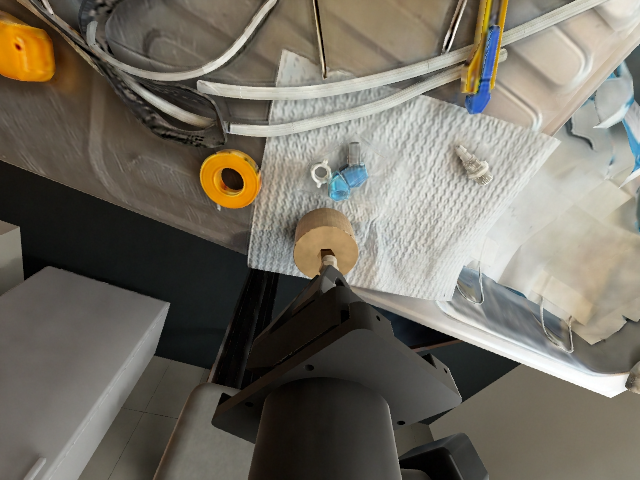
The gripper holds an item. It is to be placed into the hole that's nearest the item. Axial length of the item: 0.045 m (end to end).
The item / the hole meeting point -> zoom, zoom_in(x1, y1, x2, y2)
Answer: zoom_in(280, 210, 380, 310)
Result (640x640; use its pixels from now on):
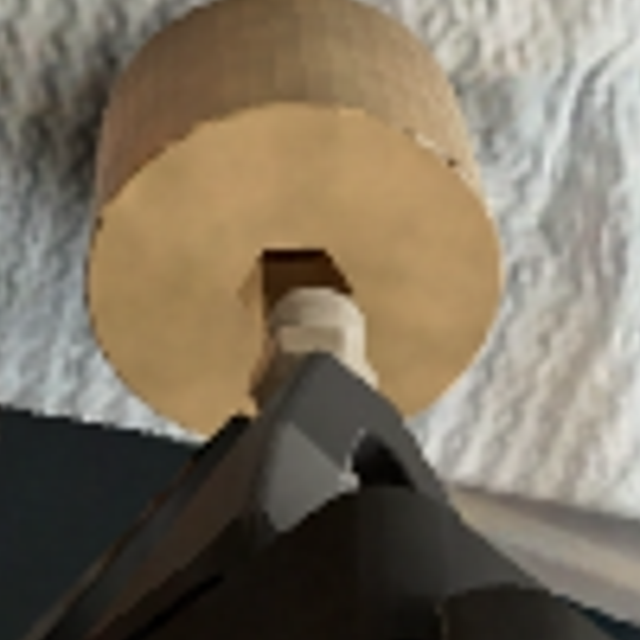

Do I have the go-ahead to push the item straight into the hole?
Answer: No. Swing the item's back end 6 degrees to the right and 3 degrees away from the viewer, pivoting on its leading end. Move the item 2.6 mm to the left and 5.4 mm away from the viewer. Then guide it straight in.
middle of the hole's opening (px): (294, 292)
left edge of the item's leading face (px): (267, 328)
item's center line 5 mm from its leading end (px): (314, 346)
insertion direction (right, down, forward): [-0.03, -0.51, 0.86]
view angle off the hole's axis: 34 degrees
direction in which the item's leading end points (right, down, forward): [0.07, -0.46, 0.88]
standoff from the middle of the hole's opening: 16.9 mm
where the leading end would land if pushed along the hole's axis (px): (308, 260)
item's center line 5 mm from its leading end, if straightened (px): (318, 348)
